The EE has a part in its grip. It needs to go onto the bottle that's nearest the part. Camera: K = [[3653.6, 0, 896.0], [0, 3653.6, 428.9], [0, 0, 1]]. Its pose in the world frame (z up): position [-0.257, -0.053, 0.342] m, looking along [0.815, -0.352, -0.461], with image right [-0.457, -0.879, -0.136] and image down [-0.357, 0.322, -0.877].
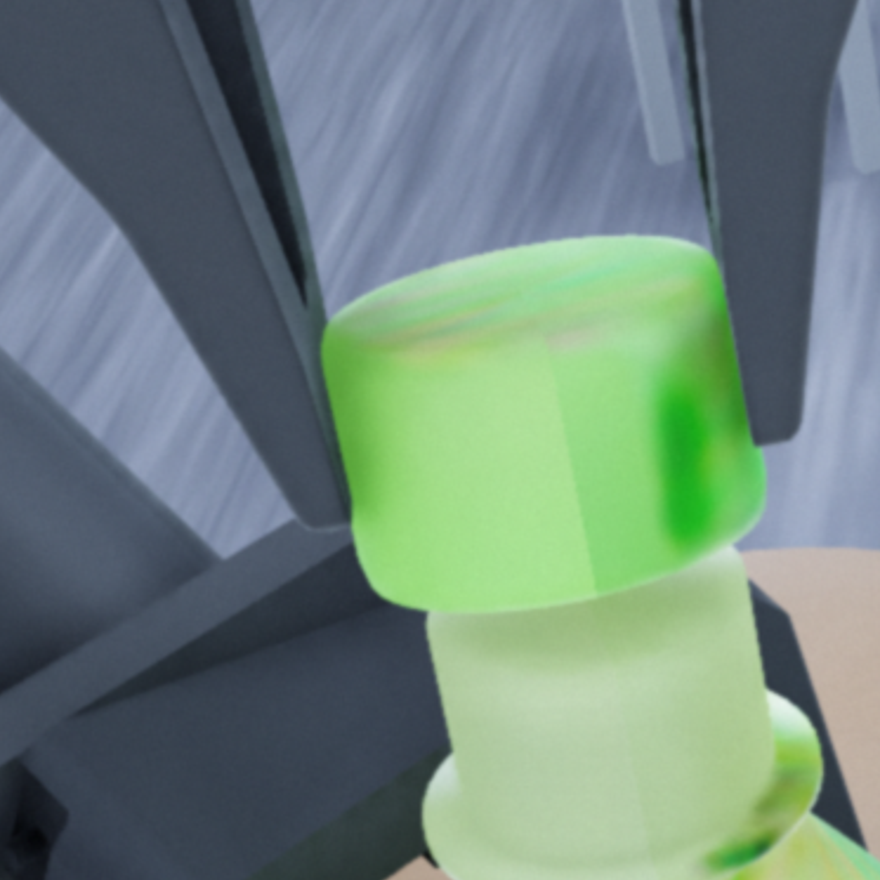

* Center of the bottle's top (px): [585, 595]
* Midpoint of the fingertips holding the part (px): [550, 453]
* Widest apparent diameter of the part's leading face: 412 px
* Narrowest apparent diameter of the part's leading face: 129 px
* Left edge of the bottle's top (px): [424, 629]
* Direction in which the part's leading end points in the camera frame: [0.16, 0.94, 0.30]
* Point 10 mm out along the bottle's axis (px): [562, 479]
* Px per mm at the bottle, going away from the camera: 6.5
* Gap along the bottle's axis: 7.3 mm
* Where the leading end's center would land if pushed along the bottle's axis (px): [585, 620]
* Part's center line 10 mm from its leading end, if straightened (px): [542, 415]

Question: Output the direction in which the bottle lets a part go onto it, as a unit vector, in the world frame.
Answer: [0.00, 0.00, -1.00]

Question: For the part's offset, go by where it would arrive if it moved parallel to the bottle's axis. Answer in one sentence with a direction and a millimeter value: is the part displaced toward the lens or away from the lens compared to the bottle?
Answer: It is displaced 3.7 mm toward the lens.

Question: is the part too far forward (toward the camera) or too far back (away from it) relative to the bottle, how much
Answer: too far forward, 3.7 mm

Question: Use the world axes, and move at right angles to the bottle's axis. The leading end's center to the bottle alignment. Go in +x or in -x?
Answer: +x

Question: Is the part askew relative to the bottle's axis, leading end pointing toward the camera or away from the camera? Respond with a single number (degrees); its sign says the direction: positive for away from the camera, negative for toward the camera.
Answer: -10

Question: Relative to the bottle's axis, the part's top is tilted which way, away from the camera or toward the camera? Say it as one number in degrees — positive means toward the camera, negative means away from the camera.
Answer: -10

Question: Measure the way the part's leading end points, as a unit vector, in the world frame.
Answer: [-0.16, 0.05, -0.99]

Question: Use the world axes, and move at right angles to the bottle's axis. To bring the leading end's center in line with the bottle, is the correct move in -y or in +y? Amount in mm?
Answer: 1.5 mm -y
